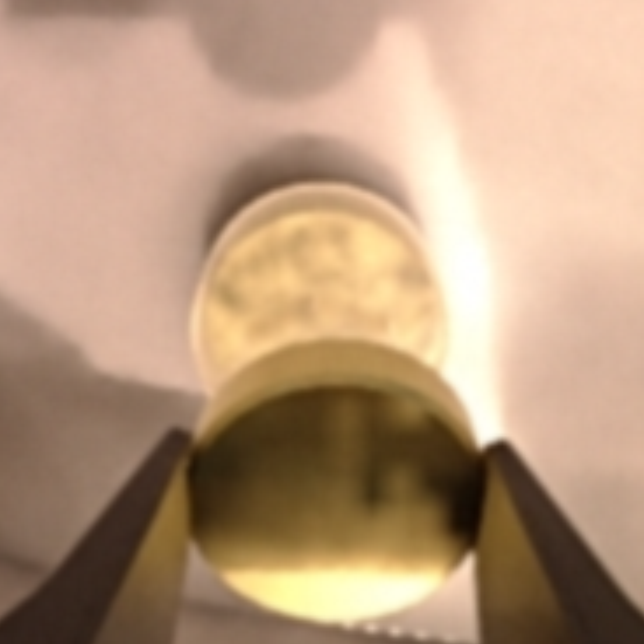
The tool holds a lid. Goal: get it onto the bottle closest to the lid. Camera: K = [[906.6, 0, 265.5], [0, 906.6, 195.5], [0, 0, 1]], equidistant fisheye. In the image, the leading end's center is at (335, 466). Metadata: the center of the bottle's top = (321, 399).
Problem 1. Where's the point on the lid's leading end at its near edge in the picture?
(335, 337)
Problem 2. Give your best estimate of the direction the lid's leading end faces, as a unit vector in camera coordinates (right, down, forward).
[0.07, -0.28, 0.96]
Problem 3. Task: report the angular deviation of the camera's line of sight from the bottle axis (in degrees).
28
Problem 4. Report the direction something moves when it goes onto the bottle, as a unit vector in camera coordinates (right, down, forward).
[0.06, -0.26, 0.96]
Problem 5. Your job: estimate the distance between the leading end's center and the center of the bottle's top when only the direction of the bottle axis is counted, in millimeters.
28.2
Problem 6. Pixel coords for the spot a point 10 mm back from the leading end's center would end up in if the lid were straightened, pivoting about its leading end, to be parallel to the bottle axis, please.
(336, 510)
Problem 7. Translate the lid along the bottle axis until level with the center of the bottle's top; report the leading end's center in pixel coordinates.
(333, 371)
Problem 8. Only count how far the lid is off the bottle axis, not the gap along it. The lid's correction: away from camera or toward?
Away from the camera.
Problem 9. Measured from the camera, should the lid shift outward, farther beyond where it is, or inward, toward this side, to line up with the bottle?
Outward
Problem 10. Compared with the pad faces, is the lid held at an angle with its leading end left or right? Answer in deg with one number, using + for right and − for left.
0
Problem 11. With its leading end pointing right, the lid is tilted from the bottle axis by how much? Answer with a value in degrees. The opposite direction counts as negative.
0
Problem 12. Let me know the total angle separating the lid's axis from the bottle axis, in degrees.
2
